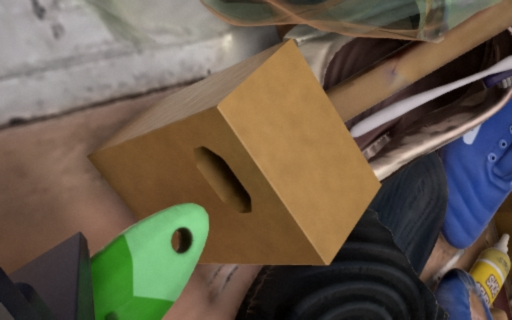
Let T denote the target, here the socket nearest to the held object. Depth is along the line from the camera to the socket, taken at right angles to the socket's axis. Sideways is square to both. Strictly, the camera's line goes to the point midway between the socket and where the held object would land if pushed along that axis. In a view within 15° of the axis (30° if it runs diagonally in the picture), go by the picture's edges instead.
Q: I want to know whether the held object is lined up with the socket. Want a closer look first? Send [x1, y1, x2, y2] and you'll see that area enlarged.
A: [20, 20, 320, 320]
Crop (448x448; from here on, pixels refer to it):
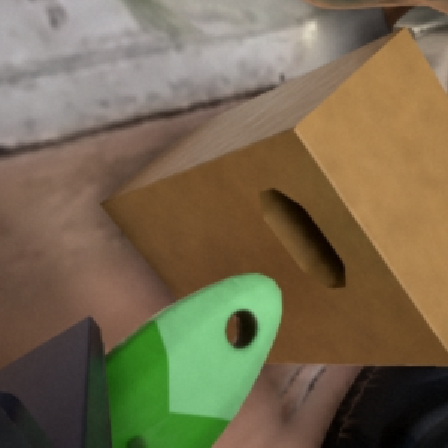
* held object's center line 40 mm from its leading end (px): (147, 414)
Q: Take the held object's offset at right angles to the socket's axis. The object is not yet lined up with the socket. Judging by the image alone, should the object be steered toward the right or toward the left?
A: Toward the left
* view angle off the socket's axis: 59 degrees
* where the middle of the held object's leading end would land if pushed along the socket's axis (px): (309, 245)
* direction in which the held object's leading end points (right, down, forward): [0.52, -0.55, 0.65]
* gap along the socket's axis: 14.1 mm
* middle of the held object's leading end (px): (271, 285)
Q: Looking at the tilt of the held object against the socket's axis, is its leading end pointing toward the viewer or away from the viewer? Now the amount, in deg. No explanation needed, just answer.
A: away, 6 degrees
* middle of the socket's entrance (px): (302, 240)
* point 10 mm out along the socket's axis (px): (276, 267)
